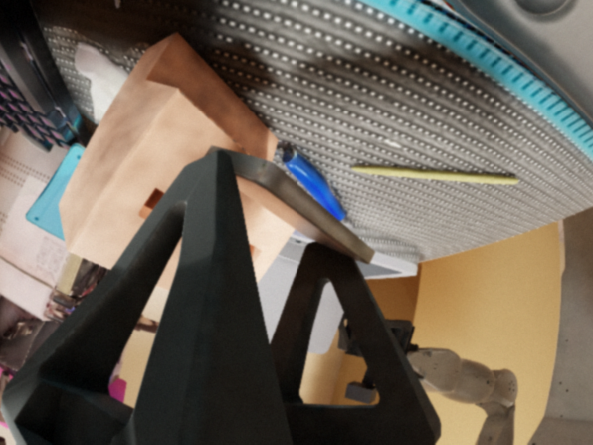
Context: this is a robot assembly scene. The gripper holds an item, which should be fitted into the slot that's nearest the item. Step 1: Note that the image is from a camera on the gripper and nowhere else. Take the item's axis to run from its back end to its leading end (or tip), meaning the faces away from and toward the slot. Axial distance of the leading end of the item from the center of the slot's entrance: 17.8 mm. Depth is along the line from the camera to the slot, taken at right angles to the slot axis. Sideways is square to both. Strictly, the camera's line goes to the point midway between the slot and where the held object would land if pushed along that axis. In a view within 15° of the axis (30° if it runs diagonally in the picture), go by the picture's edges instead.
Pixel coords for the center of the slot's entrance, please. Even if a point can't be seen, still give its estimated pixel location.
[209, 236]
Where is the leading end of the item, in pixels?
[263, 199]
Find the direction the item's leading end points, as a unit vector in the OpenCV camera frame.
[-0.63, -0.15, 0.76]
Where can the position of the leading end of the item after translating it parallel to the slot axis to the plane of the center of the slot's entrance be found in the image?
[233, 180]
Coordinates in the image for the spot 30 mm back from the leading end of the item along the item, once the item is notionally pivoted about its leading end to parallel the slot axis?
[335, 243]
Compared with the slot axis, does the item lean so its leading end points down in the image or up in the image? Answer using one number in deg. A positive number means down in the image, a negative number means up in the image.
5
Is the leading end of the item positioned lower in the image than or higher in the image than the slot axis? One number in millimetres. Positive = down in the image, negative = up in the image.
-21.9
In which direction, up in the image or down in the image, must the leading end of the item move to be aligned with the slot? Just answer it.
down
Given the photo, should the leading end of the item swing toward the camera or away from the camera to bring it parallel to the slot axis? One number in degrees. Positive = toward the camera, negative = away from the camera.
7
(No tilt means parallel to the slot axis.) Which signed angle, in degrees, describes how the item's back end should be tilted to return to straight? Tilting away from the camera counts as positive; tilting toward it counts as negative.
+7°
